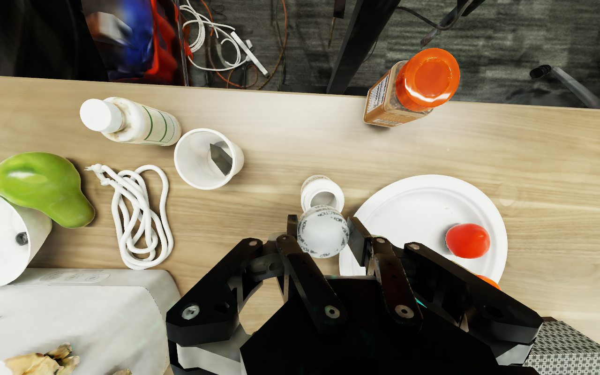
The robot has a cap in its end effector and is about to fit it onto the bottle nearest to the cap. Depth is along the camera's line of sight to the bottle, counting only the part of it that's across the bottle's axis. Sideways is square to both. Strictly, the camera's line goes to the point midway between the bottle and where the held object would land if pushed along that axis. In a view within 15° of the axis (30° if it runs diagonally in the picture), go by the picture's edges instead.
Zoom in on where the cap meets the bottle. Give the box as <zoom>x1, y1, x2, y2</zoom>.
<zoom>250, 150, 360, 260</zoom>
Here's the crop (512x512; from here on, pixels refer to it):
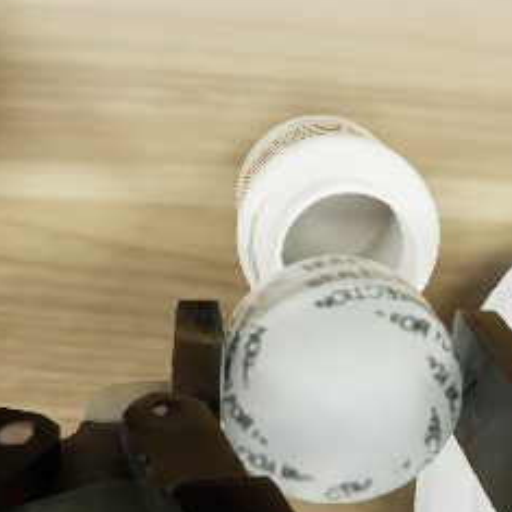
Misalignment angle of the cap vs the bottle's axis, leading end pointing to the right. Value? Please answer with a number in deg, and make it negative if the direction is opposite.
-1
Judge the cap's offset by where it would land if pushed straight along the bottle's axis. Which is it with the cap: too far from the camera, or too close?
Too far from the camera, 6.9 mm.
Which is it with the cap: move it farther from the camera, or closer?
Move it closer to the camera, 6.9 mm.
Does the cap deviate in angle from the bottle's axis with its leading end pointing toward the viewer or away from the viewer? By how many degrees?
8° toward
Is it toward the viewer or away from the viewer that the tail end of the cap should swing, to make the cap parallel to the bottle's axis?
Toward
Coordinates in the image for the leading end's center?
(329, 355)
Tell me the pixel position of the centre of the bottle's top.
(348, 259)
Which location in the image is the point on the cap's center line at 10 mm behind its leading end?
(339, 381)
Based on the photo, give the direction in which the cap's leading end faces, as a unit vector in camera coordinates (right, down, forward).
[-0.07, -0.27, 0.96]
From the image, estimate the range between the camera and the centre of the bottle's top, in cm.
20.4 cm
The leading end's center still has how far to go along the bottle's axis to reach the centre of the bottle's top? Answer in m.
Can't tell exactly from nearly end-on: probably 0.0250 to 0.0460 m. A look from the side would help.
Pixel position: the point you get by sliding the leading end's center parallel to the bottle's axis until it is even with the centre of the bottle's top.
(315, 306)
